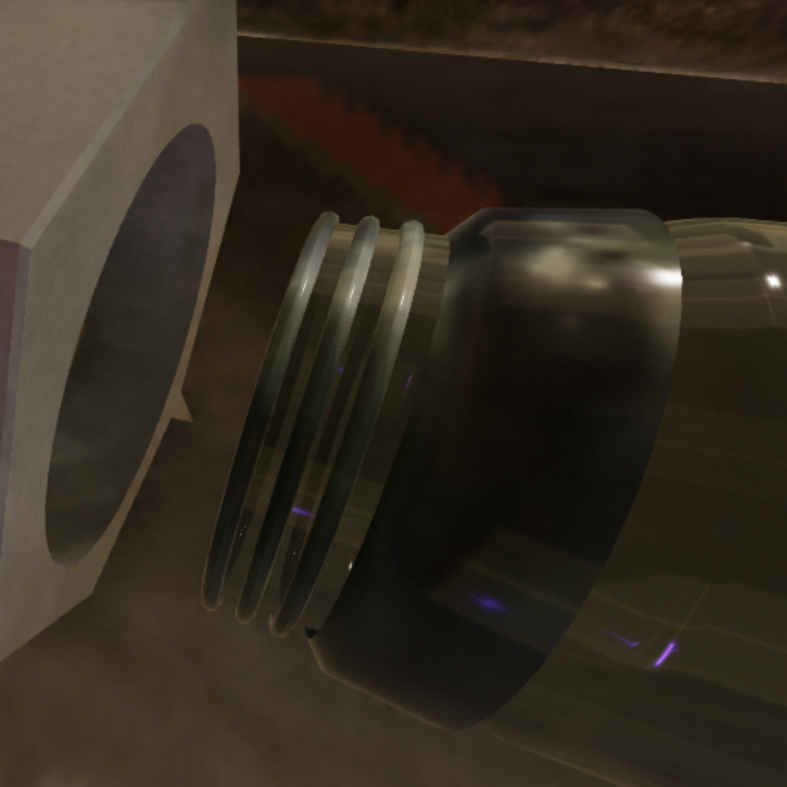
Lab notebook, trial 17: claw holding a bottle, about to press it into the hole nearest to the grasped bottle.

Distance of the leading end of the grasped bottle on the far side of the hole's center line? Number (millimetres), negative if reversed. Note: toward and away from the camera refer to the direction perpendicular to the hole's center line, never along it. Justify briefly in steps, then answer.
Leading end at (260,420), hole at (141,367)
Gap along the axis ≈ 19.7 mm
Pushed straight in, it lands at (143,385)
Its miss has a component of 7.2 px away from the camera
Scale that way ≈ 1.27 px/mm
Offset = 7.2 / 1.27 = 5.7 mm
So: 5.7
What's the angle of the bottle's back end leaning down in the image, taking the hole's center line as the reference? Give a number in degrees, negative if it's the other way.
-3
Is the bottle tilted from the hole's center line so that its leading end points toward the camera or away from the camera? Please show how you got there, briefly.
Leading end at (260,420)
50 mm back along its center line: (665,521)
If it were straight, that would be at (645,536)
The difference has a component of 11.5 px toward the camera
At about 4.94 px/mm, that's 11.5 / 4.94 = 2.3 mm
Its back end leans asin(2.3 / 50) = 3° that way, so its leading end points away from the camera
So: away
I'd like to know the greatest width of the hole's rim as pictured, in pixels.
462
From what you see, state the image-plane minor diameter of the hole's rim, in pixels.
104
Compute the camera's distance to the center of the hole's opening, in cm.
9.7 cm
